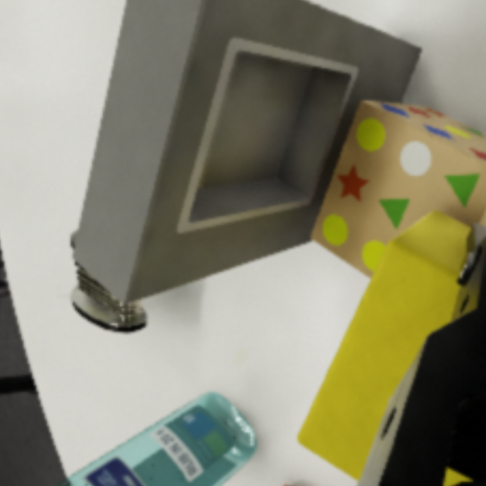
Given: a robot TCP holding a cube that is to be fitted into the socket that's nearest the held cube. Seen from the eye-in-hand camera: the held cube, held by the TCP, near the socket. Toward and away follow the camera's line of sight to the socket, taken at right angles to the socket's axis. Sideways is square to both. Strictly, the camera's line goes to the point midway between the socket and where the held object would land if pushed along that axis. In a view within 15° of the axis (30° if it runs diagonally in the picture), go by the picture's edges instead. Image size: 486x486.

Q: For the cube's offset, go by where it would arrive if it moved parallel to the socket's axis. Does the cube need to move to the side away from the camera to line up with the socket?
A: Yes
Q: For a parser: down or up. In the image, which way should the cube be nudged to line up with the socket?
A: up
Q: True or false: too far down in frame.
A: True
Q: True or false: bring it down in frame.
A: False
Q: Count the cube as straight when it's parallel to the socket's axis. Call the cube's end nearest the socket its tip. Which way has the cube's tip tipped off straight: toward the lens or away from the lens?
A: Toward the lens, by 9.8°.
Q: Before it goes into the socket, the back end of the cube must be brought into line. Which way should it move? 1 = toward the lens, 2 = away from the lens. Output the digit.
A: 1
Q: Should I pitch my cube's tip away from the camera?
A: Yes.
